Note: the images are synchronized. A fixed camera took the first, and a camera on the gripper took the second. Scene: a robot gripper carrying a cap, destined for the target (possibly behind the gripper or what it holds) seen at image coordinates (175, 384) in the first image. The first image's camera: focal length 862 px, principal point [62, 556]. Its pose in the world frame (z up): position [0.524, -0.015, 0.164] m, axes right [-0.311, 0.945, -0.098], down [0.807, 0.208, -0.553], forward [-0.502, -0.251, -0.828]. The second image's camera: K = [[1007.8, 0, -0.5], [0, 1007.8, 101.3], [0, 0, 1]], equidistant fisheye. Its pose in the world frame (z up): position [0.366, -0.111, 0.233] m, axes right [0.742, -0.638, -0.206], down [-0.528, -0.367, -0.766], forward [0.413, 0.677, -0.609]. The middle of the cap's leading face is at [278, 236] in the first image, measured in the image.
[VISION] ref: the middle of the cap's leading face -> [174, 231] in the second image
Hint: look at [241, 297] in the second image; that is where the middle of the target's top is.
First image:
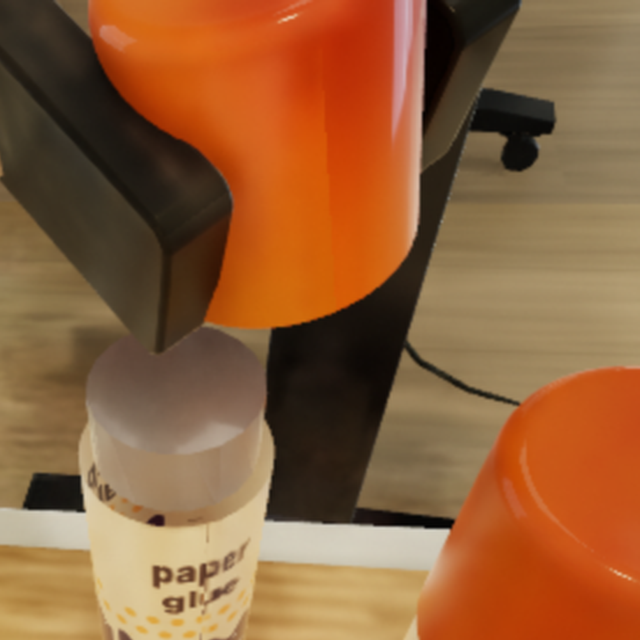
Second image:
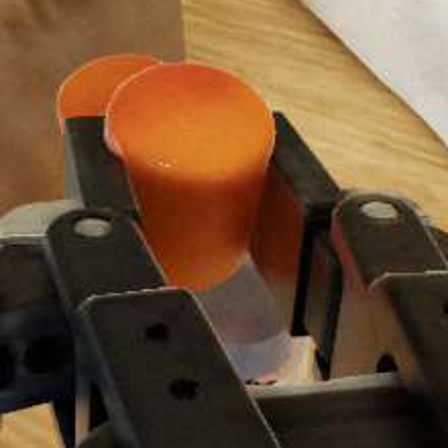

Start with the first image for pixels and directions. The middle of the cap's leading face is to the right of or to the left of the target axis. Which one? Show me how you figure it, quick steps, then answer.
Bottom at [278, 236], target at [175, 384]
Gap along the axis ≈ 17.2 mm
Pushed straight on, it lands at [263, 360]
Its miss has a component of 86.0 px to the right
Scale that way ≈ 8.54 px/mm
Offset = 86.0 / 8.54 = 10.1 mm
=> Right
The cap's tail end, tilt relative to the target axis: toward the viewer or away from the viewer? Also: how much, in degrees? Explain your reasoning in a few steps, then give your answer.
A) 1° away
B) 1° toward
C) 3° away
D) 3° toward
If it were straight, the cap would be seen about 54° from end-on
It's seen about 51° from end-on
Its tail end leans 54 - 51 = 3° toward the viewer, so its bottom points away from the viewer
=> D
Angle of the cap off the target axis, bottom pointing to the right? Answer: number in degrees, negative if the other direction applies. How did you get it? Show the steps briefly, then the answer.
Bottom at [278, 236]
20 mm back along its center line: [255, 44]
If it were straight, that would be at [304, 31]
The difference has a component of 48.6 px to the left
At about 12.23 px/mm, that's 48.6 / 12.23 = 4.0 mm
Its tail end leans asin(4.0 / 20) = 12° that way, so its bottom points to the right
=> 12
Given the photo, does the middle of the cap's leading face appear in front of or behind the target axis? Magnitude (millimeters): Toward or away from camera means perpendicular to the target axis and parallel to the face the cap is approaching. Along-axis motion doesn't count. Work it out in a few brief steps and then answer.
The first image: bottom at [278, 236], target at [175, 384]
The second image: bottom at [174, 231], target at [241, 297]
Let g be the gap along the axis, d the offset away from the first image's camera, and s the offset to the right in the first image
s ≈ 10.1 mm
In the first image it looks 14.8 mm out along the axis: 0.7 g + 0.71 d - 0.05 s = 14.8
In the second image it looks 12.1 mm out along the axis: 0.63 g - 0.65 d + 0.42 s = 12.1
Solving: g = 17.2 mm, d = 4.6 mm
=> Behind, 4.6 mm
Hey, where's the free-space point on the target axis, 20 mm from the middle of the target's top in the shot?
[177, 239]
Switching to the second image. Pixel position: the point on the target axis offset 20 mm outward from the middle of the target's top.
[237, 222]
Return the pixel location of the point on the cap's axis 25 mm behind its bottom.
[191, 127]
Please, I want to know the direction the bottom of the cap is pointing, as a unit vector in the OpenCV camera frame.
[0.02, 0.73, 0.69]
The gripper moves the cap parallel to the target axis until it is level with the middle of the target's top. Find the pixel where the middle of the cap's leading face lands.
[182, 294]
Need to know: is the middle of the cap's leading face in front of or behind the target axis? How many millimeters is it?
Behind, 2.1 mm
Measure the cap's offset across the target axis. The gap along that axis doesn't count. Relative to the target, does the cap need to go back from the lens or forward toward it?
Forward toward the lens, 2.1 mm.
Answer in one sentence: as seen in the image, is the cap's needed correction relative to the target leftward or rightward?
Its needed correction is rightward.
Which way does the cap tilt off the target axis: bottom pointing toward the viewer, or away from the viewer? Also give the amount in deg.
Away, 4°
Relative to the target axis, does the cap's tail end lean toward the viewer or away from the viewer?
Toward
